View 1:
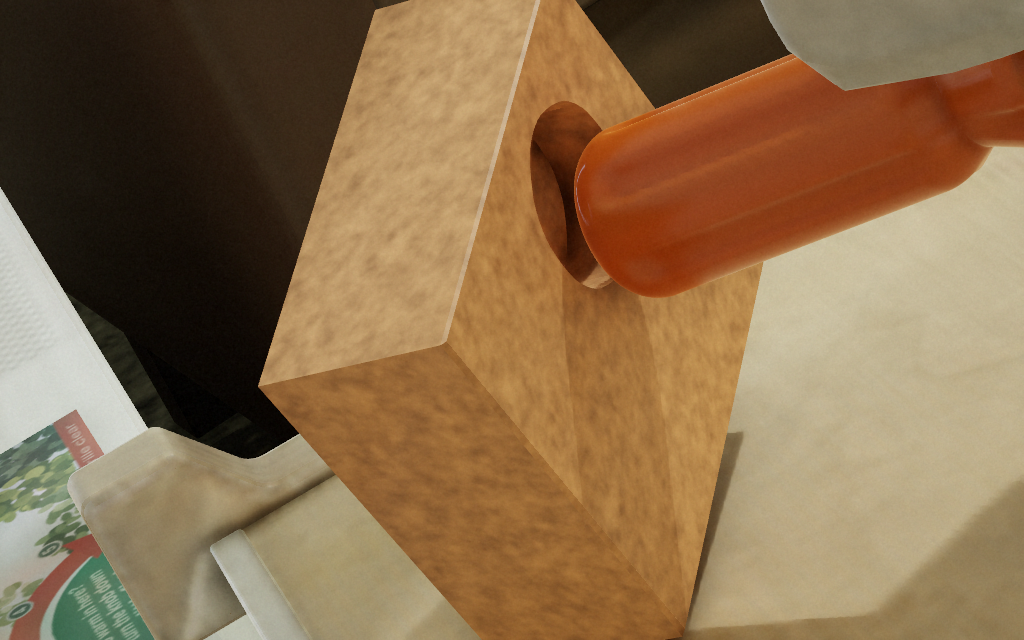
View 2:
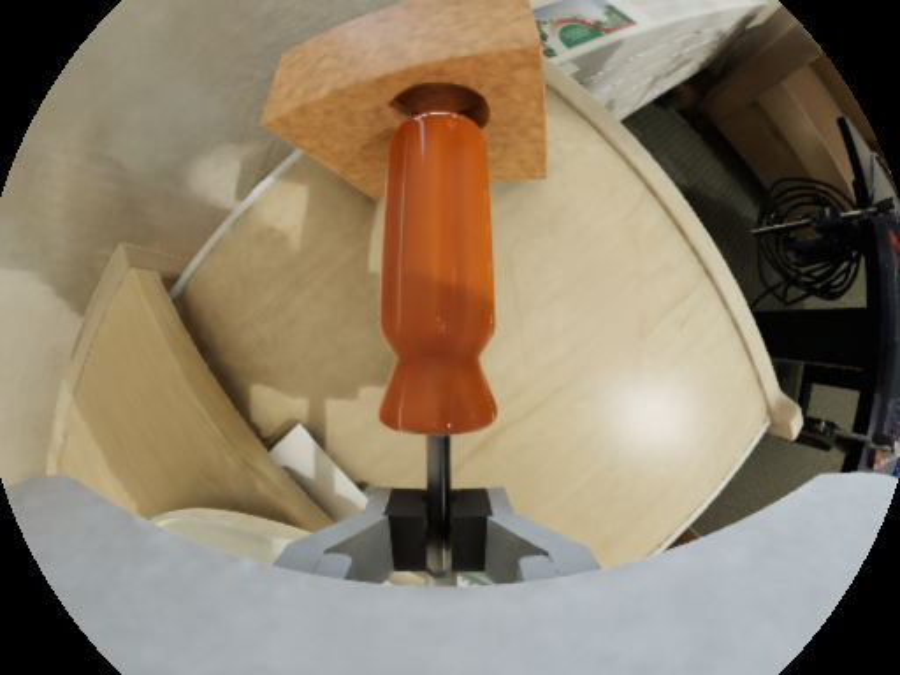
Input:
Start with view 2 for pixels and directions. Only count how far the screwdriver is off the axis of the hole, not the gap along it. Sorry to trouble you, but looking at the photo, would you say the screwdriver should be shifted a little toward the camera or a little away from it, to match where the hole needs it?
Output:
toward
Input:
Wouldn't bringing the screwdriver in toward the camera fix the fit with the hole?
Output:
Yes
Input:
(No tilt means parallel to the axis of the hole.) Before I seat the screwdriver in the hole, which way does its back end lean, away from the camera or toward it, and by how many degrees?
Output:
Toward the camera, by 8 degrees.
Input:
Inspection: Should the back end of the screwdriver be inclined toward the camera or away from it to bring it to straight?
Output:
The back end should be inclined 8° away from the camera.
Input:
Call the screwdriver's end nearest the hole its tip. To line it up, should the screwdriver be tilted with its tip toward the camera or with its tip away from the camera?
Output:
Tilt it 8° with its tip toward the camera.
